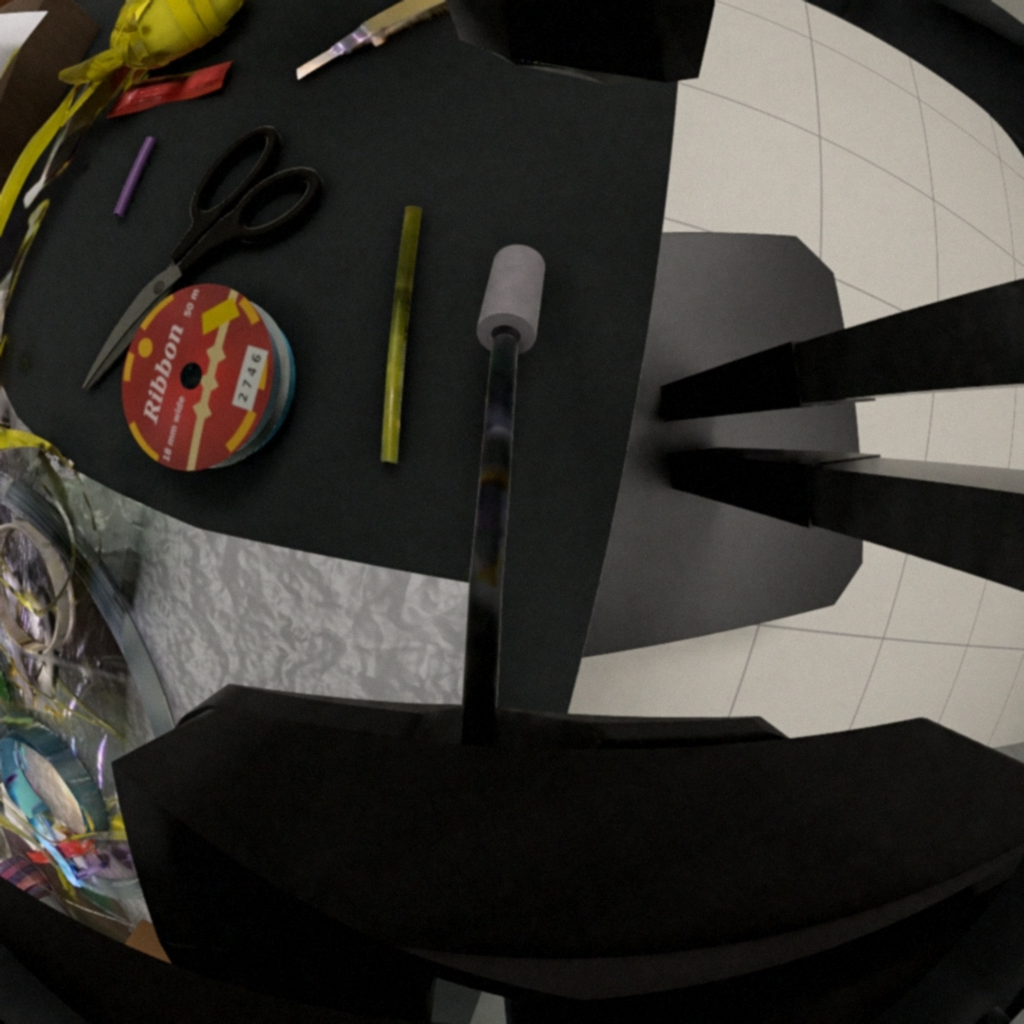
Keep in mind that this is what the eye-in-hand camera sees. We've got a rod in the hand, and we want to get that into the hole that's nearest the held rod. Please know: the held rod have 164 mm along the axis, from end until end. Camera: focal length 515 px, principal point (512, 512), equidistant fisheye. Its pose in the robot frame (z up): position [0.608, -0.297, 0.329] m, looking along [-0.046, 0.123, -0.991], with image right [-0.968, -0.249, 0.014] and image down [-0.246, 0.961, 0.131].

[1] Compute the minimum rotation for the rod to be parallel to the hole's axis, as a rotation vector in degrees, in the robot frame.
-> [3, 3, -3]
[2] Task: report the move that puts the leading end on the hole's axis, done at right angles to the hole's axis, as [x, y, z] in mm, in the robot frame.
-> [0.0, -0.3, 0.4]
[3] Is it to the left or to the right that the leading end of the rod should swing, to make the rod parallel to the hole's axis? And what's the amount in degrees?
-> 4° right
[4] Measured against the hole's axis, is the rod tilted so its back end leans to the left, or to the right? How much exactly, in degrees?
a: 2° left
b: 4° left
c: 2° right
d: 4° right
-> d
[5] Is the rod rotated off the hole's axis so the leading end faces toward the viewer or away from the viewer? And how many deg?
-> 3° toward
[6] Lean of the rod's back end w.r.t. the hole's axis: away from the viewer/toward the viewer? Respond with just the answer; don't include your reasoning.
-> Away
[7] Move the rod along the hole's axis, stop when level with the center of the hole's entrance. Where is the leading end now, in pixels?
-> (505, 336)
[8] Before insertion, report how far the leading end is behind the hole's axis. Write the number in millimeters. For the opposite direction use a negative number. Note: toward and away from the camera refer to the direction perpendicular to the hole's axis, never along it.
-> 1
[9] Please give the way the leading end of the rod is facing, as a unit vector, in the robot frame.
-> [0.16, -0.84, -0.52]
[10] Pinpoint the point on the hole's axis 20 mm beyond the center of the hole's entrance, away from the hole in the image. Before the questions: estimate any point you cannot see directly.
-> (497, 382)
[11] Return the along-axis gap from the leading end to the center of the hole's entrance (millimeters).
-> 2
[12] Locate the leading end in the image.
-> (505, 339)
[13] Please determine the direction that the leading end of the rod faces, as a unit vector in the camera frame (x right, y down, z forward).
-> [0.05, -0.91, 0.40]
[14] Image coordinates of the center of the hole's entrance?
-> (506, 335)
